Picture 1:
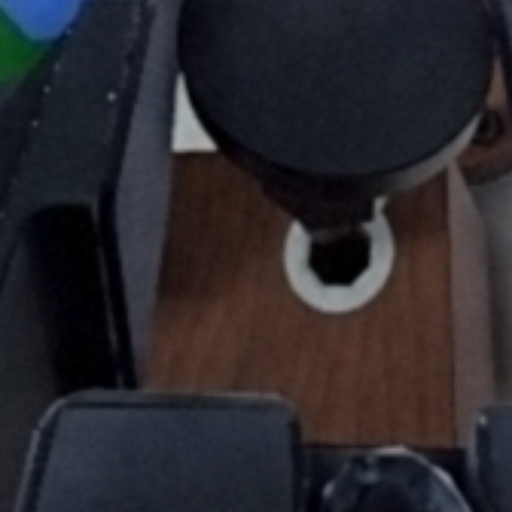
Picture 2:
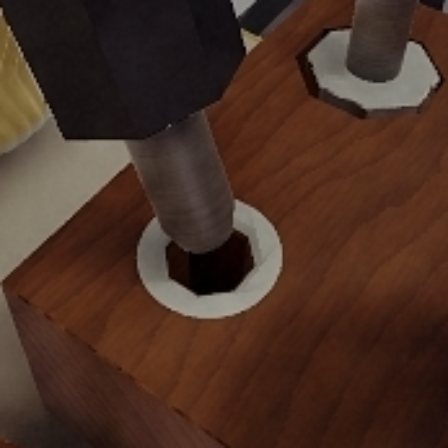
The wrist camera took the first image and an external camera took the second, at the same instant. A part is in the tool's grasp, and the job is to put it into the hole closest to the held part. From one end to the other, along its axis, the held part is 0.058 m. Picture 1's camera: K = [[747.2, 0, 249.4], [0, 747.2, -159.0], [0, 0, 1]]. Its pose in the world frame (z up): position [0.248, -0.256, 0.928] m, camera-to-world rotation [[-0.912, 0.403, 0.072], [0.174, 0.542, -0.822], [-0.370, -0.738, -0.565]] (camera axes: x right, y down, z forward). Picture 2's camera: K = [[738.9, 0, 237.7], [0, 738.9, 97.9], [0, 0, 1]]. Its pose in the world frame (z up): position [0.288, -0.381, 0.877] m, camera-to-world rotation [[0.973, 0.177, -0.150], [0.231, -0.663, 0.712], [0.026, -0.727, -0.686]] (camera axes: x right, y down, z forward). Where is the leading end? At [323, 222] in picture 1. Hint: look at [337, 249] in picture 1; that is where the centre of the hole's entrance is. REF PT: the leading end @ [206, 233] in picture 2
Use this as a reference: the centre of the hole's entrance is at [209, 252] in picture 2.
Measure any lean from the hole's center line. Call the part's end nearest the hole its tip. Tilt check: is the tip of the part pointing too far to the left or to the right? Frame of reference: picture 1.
left

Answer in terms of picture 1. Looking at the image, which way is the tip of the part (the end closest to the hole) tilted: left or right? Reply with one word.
left

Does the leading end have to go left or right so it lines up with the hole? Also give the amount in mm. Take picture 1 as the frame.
0.3 mm right

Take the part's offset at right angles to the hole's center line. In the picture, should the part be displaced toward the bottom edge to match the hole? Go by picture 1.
Yes

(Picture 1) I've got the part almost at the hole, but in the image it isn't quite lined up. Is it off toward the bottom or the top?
top
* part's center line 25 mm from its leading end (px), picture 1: [326, 151]
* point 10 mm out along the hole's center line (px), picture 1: [320, 224]
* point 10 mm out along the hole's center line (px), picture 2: [209, 207]
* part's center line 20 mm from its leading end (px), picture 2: [157, 110]
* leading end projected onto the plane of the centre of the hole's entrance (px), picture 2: [206, 263]
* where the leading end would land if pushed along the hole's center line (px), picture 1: [335, 239]

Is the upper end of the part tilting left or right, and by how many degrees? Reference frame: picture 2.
Left, 16 degrees
